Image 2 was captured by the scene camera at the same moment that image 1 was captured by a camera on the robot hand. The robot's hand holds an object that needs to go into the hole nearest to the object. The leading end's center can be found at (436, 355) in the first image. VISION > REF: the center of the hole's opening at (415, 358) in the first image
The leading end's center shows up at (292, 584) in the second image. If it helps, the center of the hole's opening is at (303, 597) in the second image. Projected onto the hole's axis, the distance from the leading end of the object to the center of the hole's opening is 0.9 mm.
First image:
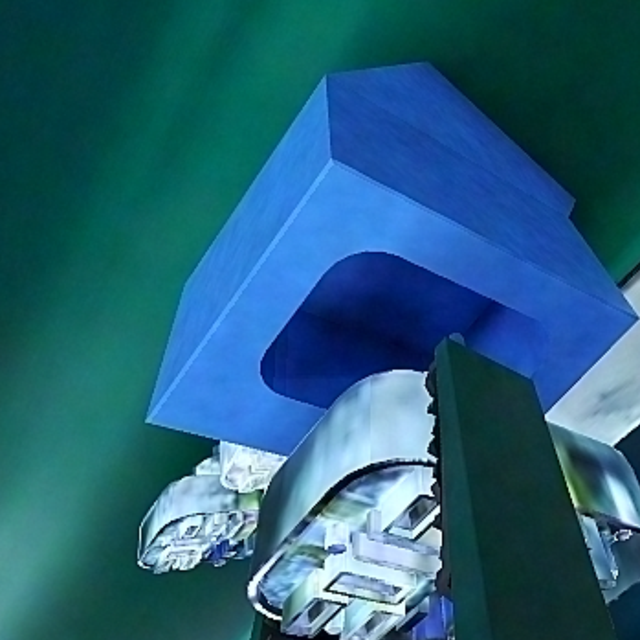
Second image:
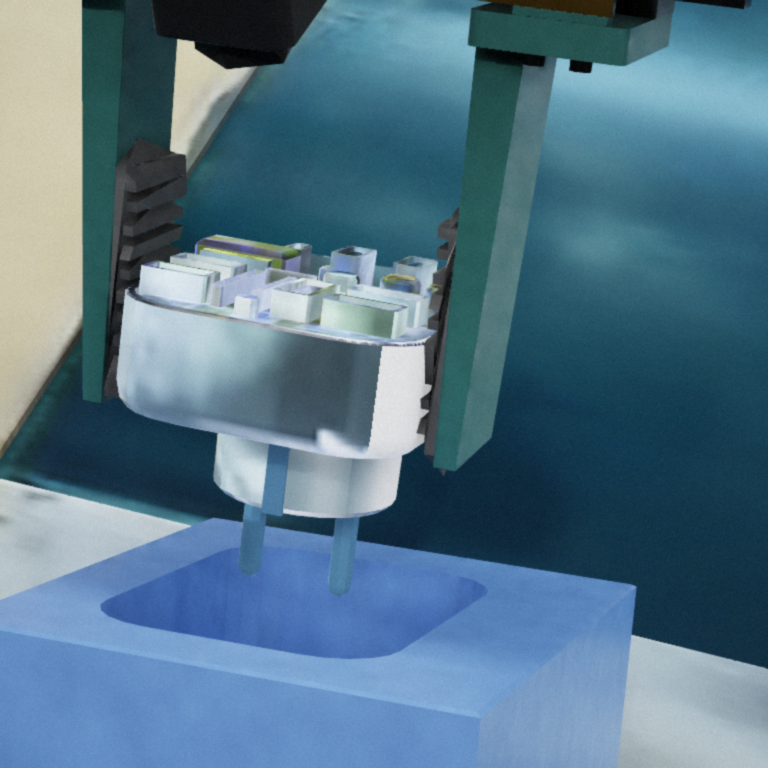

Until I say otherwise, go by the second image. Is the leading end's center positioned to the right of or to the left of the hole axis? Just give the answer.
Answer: left

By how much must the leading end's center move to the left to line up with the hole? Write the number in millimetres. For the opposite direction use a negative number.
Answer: -2.3
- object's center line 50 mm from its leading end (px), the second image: (322, 338)
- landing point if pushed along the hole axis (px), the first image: (436, 353)

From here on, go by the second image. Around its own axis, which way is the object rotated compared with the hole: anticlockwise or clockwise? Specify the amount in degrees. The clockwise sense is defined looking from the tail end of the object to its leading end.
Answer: anticlockwise, 1.8°

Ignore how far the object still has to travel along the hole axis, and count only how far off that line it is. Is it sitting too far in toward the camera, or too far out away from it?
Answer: Too far out away from it
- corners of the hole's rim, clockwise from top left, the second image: (73, 613), (246, 540), (504, 582), (375, 667)
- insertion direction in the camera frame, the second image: [-0.09, 0.99, 0.13]

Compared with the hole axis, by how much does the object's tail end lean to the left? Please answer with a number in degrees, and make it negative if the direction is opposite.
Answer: -1.9

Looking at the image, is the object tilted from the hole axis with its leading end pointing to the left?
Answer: yes
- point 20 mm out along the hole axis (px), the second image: (312, 496)
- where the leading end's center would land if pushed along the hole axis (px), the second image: (292, 588)

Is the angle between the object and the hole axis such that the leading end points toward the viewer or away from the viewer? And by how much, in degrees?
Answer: away, 4.8°

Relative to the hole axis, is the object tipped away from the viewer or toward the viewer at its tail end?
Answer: toward
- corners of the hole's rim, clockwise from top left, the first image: (353, 235), (569, 335), (461, 449), (241, 383)

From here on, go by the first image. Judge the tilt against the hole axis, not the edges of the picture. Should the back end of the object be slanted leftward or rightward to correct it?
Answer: It should be slanted rightward.

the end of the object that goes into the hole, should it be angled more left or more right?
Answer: left
